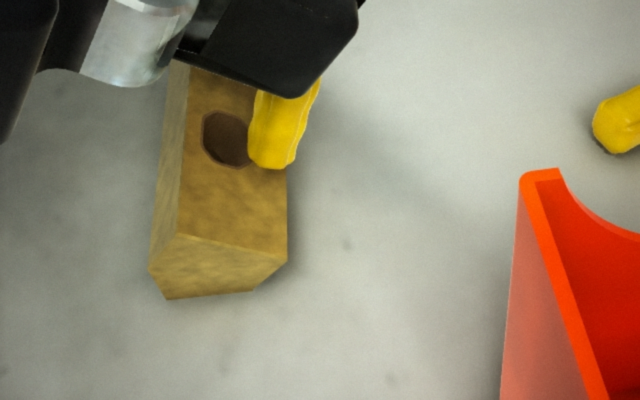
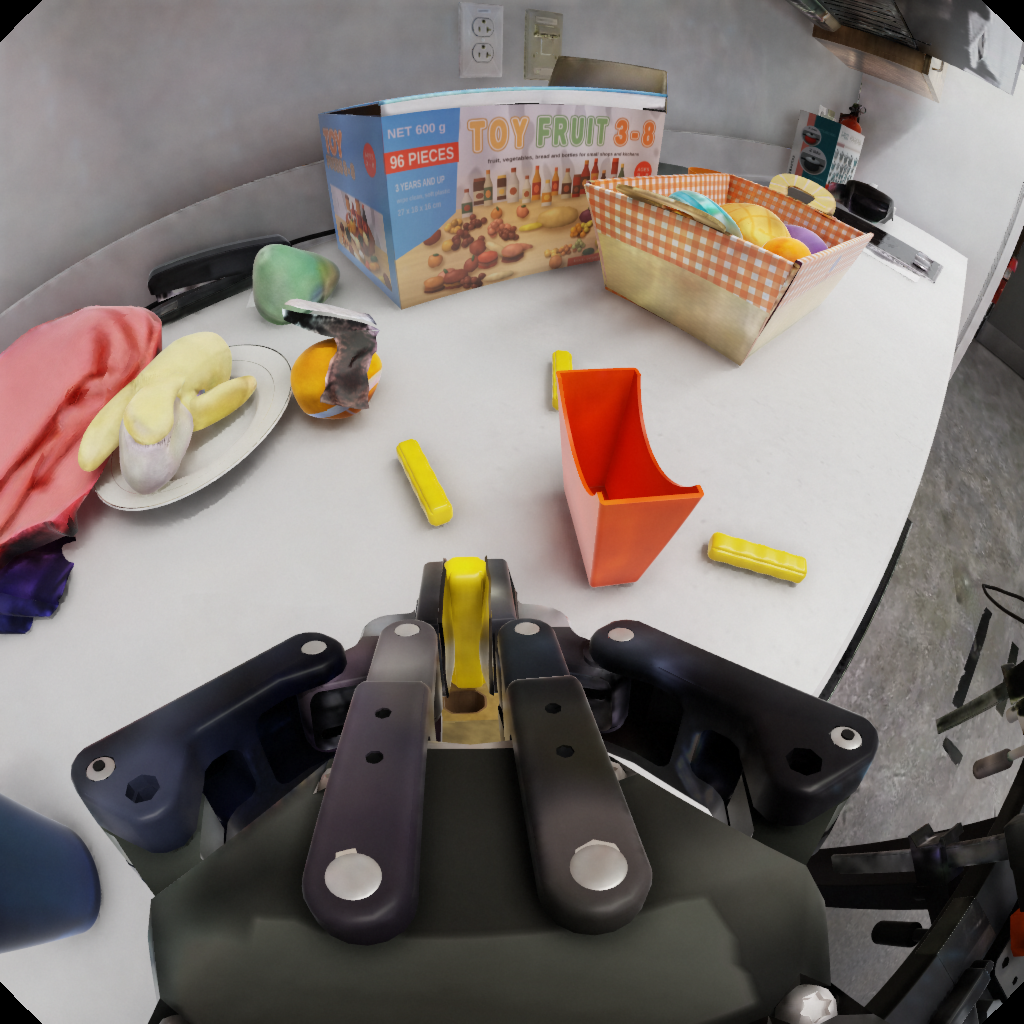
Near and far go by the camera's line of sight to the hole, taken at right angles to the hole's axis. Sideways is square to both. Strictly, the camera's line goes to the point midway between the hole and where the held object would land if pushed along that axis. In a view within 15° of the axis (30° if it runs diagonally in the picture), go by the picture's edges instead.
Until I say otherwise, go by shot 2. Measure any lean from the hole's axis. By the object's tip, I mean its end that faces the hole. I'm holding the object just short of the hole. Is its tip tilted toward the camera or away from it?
Away from the camera.
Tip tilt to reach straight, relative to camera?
18° toward the camera.
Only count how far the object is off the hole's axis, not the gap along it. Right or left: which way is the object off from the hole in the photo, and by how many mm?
Right, 1.9 mm
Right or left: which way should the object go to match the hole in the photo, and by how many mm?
Left, 1.9 mm
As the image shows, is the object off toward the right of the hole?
Yes
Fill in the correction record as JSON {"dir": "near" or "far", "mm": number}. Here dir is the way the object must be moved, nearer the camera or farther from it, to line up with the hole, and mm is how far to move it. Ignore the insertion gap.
{"dir": "near", "mm": 9.1}
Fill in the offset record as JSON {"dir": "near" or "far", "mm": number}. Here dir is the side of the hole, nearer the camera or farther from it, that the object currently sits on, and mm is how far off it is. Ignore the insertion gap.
{"dir": "far", "mm": 9.1}
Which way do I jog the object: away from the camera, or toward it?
toward
